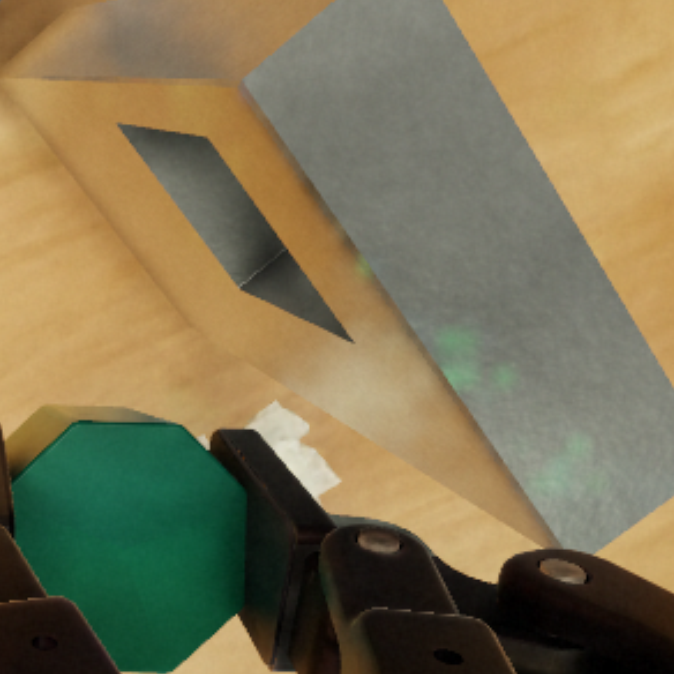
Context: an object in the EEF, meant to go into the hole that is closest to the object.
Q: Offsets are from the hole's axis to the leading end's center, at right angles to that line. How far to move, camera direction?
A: 3.7 mm away from the camera.
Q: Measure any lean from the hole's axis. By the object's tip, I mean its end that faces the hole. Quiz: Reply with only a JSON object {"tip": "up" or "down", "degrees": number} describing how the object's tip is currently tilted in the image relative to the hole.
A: {"tip": "up", "degrees": 4.2}
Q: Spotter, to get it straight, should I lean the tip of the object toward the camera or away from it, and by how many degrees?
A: Toward the camera, 3.5°
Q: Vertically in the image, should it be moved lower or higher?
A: Higher
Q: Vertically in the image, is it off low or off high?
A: Low
